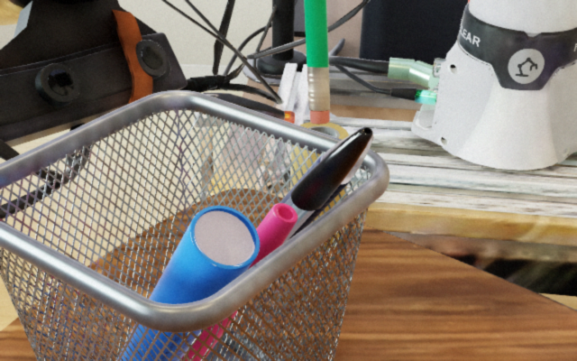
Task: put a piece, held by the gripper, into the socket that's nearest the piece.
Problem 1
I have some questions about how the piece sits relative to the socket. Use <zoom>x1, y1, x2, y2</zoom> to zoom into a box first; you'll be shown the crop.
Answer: <zoom>260, 60, 380, 180</zoom>
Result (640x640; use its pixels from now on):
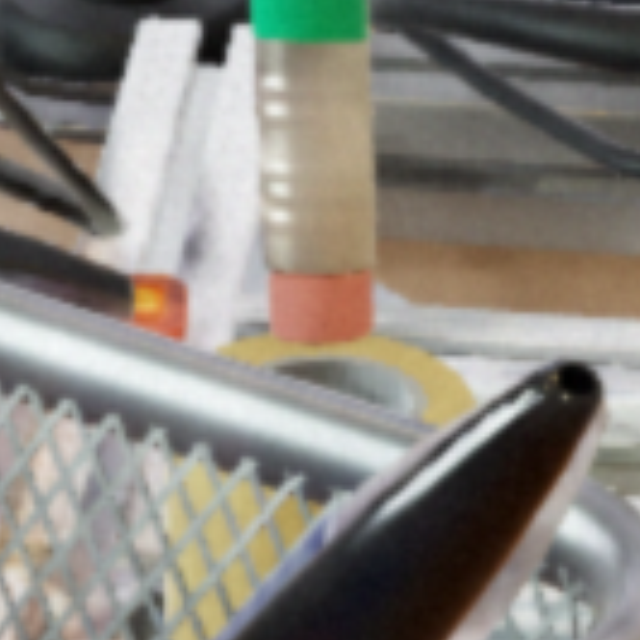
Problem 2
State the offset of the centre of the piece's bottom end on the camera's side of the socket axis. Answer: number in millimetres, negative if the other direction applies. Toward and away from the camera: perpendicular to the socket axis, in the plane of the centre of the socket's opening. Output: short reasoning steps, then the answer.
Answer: Leading end at (322, 338), socket at (321, 402)
Gap along the axis ≈ 6.1 mm
Pushed straight in, it lands at (320, 403)
Its miss has a component of 0.9 px towards the camera
Scale that way ≈ 5.78 px/mm
Offset = 0.9 / 5.78 = 0.2 mm
=> +0.2
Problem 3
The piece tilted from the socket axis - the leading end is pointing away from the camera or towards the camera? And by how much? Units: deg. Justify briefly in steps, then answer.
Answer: If it were straight, the piece would be seen about 62° from end-on
It's seen about 75° from end-on
Its tail end leans 75 - 62 = 13° away from the camera, so its leading end points towards the camera
=> 13 degrees towards
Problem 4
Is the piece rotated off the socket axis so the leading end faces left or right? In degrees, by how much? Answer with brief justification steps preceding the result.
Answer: Leading end at (322, 338)
20 mm back along its center line: (315, 102)
If it were straight, that would be at (327, 120)
The difference has a component of 13.3 px left
At about 12.31 px/mm, that's 13.3 / 12.31 = 1.1 mm
Its tail end leans asin(1.1 / 20) = 3° that way, so its leading end points right
=> 3 degrees right
